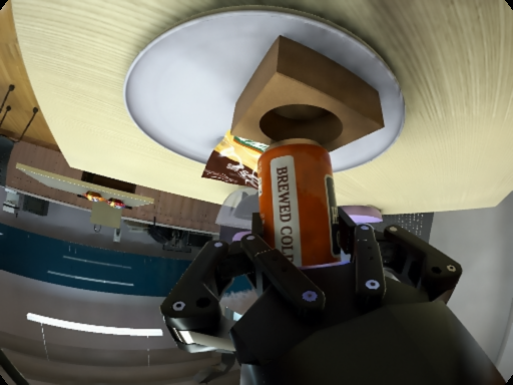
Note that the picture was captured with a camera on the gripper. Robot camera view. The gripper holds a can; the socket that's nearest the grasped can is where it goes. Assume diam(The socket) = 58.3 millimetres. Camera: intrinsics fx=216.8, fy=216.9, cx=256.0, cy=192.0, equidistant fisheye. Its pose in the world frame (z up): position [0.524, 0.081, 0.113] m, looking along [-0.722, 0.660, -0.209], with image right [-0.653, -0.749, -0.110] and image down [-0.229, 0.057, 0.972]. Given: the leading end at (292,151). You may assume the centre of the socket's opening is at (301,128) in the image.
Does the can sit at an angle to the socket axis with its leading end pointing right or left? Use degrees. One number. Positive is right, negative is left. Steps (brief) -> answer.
Leading end at (292,151)
50 mm back along its center line: (298,213)
If it were straight, that would be at (288,213)
The difference has a component of 10.6 px right
At about 1.35 px/mm, that's 10.6 / 1.35 = 7.9 mm
Its rear end leans asin(7.9 / 50) = 9° that way, so its leading end points left
Final answer: -9

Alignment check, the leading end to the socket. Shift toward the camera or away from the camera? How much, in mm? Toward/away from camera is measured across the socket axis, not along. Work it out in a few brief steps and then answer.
Leading end at (292,151), socket at (301,128)
Gap along the axis ≈ 5.8 mm
Pushed straight in, it lands at (293,144)
Its miss has a component of 16.2 px away from the camera
Scale that way ≈ 0.61 px/mm
Offset = 16.2 / 0.61 = 26.6 mm
Final answer: toward, 26.6 mm

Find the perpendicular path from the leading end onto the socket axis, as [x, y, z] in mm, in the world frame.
[19.6, -18.8, 0.0]

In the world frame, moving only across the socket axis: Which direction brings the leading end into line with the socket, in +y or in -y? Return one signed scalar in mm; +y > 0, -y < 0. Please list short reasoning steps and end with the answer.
Move right ≈ 5.4 mm, along [-0.54, -0.84, 0.00]
Move away from the camera ≈ -26.6 mm, along [-0.84, 0.54, 0.00]
y: 5.4 × -0.84 + -26.6 × 0.54 = -18.9 mm
Final answer: -18.9

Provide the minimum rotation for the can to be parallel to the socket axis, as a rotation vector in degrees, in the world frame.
[-8, 5, 0]

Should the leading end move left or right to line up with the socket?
right

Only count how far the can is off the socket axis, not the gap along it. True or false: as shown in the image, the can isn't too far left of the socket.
False
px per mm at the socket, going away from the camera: 0.7
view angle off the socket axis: 60 degrees
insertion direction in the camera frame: [0.11, -0.97, 0.21]
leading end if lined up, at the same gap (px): (300,136)
